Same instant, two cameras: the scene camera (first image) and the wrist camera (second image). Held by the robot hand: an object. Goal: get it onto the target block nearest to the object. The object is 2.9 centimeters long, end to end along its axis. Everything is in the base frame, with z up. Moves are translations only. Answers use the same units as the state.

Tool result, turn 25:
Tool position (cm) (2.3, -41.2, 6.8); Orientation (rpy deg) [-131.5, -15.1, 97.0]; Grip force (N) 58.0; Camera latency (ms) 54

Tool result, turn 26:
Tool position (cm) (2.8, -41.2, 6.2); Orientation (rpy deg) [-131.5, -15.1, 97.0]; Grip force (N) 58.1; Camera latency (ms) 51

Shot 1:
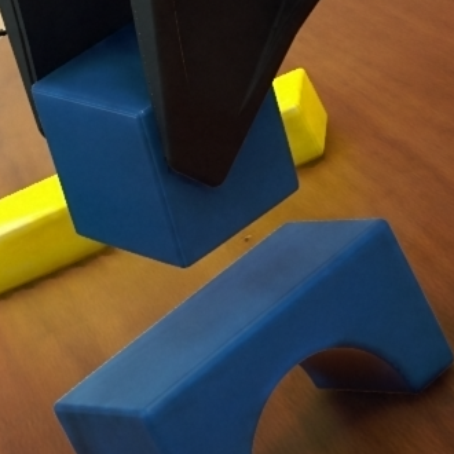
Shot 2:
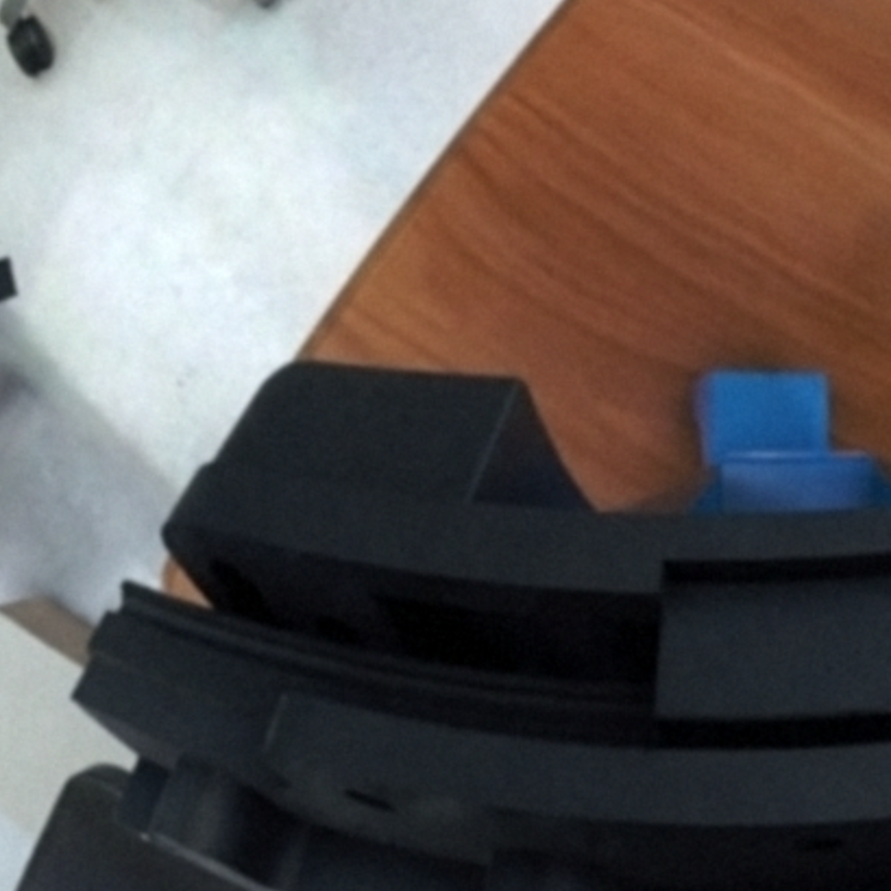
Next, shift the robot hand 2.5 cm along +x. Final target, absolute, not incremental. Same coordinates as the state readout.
(5.3, -41.2, 6.2)
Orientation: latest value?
[-131.5, -15.1, 97.0]
